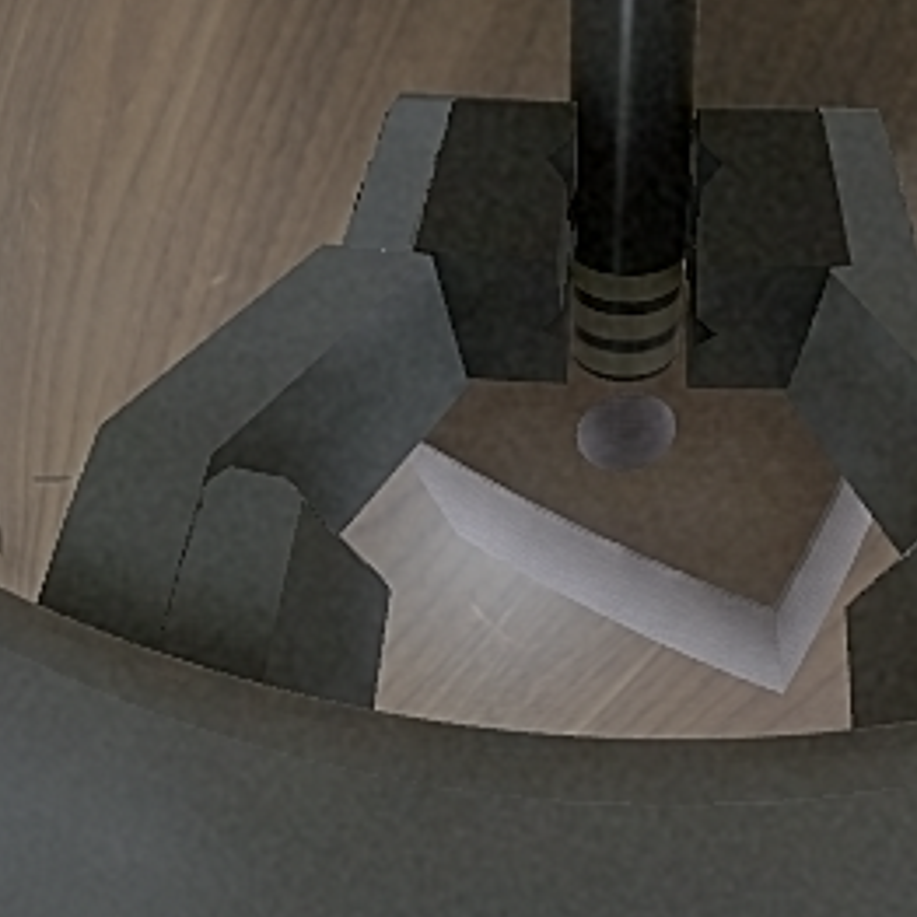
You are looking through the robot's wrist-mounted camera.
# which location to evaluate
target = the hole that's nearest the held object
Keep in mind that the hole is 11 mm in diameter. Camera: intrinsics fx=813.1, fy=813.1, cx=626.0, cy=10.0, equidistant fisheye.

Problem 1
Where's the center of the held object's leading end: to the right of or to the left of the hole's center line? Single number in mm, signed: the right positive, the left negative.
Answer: 1.8

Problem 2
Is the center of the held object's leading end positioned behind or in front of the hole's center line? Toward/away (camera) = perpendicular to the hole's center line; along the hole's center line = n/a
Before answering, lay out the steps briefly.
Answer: Leading end at (623, 359), hole at (626, 430)
Gap along the axis ≈ 15.4 mm
Pushed straight in, it lands at (647, 446)
Its miss has a component of 20.9 px toward the viewer
Scale that way ≈ 7.18 px/mm
Offset = 20.9 / 7.18 = 2.9 mm
So: In front

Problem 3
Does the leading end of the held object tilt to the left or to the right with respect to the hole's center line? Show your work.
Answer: Leading end at (623, 359)
30 mm back along its center line: (632, 58)
If it were straight, that would be at (553, 95)
The difference has a component of 89.6 px to the right
At about 12.97 px/mm, that's 89.6 / 12.97 = 6.9 mm
Its tail end leans asin(6.9 / 30) = 13° that way, so its leading end points to the left
So: Left

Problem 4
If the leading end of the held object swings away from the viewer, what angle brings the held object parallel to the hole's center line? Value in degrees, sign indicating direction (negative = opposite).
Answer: 9

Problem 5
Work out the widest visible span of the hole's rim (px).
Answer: 100

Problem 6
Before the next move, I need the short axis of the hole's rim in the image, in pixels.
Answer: 77

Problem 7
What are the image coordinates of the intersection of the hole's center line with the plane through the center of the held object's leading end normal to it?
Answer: (599, 342)
